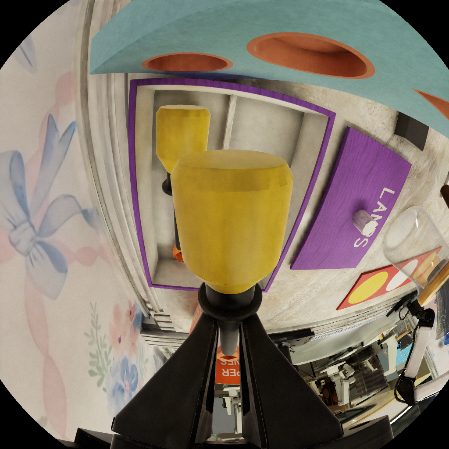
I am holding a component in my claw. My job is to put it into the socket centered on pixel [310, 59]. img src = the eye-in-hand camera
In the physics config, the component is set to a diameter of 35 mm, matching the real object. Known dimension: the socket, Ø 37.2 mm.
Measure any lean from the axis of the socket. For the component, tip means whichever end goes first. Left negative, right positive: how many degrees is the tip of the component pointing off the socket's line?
-5°

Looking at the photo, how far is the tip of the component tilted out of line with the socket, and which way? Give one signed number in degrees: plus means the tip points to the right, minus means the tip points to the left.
-5°

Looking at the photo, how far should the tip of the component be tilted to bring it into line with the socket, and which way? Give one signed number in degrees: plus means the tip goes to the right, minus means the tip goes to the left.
5°

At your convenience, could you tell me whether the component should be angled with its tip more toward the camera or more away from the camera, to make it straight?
Toward

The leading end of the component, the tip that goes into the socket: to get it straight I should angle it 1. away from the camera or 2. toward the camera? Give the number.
2

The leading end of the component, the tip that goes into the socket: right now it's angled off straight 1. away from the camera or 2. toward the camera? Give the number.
1

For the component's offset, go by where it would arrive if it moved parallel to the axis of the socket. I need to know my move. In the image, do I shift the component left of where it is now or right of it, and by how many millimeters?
Right of it, 20.0 mm

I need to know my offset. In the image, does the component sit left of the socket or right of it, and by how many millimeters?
Left of it, 20.0 mm

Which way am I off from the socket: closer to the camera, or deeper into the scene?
Closer to the camera.

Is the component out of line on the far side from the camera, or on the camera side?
On the camera side, 16.1 mm.

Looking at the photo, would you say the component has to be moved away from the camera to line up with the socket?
Yes
